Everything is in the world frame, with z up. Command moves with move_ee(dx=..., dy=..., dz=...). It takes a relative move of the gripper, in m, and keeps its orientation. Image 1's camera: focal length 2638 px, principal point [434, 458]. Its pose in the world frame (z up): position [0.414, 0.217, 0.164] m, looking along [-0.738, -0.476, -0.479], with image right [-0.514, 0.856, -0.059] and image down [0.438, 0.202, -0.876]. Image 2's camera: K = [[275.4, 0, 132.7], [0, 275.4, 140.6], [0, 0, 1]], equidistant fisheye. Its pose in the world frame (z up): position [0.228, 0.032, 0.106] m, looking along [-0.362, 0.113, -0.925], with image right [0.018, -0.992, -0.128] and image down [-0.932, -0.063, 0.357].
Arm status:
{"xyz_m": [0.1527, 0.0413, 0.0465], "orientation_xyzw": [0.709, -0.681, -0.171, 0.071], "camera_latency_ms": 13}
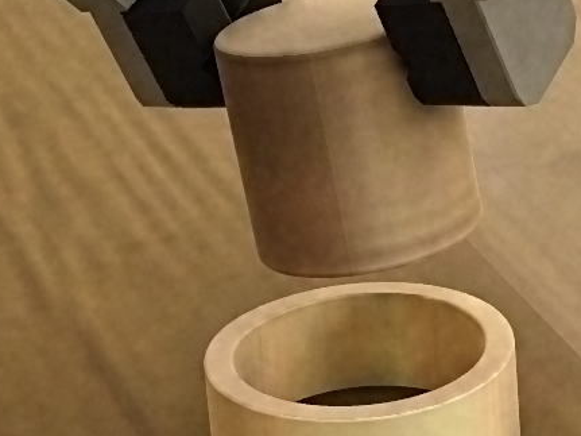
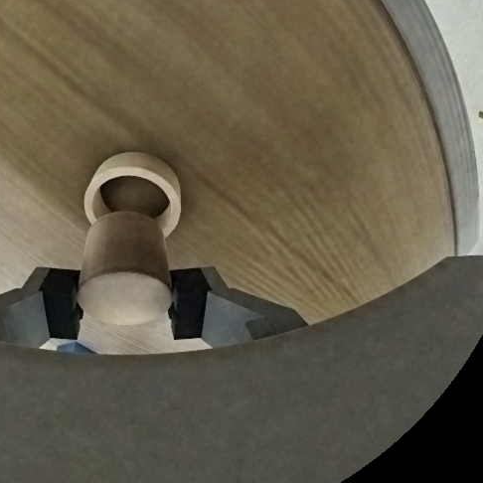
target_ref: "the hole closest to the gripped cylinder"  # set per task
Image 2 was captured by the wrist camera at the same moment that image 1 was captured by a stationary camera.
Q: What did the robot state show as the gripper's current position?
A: [0.1527, 0.0413, 0.0465]

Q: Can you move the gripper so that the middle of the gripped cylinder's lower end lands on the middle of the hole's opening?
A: move_ee(dx=0.0042, dy=-0.0003, dz=-0.0138)

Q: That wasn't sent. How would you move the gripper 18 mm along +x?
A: move_ee(dx=0.0180, dy=0.0000, dz=0.0000)
